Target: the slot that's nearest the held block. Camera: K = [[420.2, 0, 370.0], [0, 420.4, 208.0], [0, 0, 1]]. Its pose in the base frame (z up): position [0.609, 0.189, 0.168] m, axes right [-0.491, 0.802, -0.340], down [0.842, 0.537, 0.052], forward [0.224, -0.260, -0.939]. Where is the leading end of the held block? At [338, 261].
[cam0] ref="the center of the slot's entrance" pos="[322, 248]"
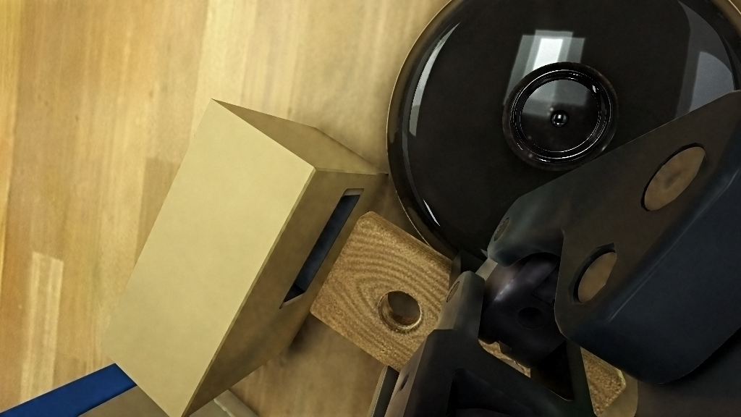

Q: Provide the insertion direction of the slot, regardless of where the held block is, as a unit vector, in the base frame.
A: [0.00, -1.00, 0.00]
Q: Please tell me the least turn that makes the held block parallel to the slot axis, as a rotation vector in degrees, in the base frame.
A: [6, 0, 0]
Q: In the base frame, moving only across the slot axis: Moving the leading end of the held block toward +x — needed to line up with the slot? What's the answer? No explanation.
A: yes
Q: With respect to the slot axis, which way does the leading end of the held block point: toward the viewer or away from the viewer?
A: toward
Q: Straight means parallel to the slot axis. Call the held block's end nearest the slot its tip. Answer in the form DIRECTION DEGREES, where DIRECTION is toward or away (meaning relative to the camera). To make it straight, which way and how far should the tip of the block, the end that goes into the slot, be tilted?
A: away 5.3
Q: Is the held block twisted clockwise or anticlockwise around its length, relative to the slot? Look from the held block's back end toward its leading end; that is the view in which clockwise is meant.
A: anticlockwise
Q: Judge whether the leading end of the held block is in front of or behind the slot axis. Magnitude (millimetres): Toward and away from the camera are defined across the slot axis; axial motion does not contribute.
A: in front, 11 mm
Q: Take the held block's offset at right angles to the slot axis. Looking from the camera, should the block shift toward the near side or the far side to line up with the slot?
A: Far side
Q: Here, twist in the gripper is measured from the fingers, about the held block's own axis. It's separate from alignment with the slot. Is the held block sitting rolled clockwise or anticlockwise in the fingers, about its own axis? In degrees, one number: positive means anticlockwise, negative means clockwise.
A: +4.8
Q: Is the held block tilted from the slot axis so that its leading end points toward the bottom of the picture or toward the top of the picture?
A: down
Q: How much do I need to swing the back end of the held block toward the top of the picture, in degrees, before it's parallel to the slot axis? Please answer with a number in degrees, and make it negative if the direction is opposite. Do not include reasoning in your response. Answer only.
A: -2.6
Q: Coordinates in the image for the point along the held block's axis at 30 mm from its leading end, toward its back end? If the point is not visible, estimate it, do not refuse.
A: [414, 311]
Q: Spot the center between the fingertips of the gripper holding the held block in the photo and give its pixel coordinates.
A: [448, 327]
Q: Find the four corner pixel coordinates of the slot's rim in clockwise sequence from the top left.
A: [343, 195], [360, 194], [304, 292], [282, 303]
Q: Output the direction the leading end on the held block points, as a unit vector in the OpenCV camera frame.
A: [-0.84, -0.52, 0.17]
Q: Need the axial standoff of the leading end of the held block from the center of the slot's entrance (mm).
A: 11 mm
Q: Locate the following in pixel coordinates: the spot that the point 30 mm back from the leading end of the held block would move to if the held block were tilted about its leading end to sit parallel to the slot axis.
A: [412, 314]
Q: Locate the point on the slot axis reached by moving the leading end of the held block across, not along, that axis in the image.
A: [345, 264]
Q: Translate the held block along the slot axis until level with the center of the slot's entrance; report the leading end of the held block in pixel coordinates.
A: [313, 243]
